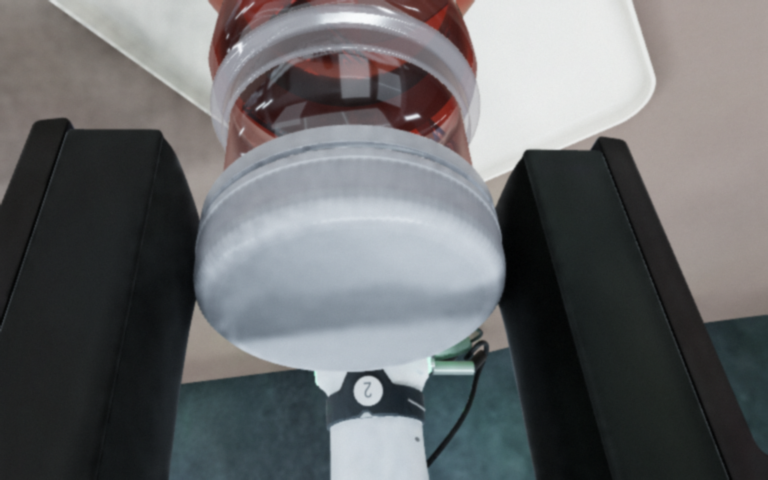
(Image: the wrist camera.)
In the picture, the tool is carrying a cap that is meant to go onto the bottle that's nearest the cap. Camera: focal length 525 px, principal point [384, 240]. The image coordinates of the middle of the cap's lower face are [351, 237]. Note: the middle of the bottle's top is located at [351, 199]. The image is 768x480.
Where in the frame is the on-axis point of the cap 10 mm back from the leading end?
[353, 298]
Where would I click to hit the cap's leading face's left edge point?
[205, 243]
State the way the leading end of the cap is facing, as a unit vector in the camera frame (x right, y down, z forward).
[-0.07, -0.78, 0.62]
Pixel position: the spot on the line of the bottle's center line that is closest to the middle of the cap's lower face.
[352, 229]
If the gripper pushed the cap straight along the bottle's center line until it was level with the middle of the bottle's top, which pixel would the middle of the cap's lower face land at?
[350, 208]
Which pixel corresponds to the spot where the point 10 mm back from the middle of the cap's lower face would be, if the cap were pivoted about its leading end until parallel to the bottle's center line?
[352, 302]
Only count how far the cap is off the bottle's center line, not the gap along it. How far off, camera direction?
2.1 mm too far from the camera.
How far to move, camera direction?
2.1 mm toward the camera.
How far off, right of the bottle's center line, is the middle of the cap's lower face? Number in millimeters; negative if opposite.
-0.2
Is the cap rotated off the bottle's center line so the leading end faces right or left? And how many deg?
left, 1°
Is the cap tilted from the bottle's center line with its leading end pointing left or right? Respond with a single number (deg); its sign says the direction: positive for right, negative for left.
-1
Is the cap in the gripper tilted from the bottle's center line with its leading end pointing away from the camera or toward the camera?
away
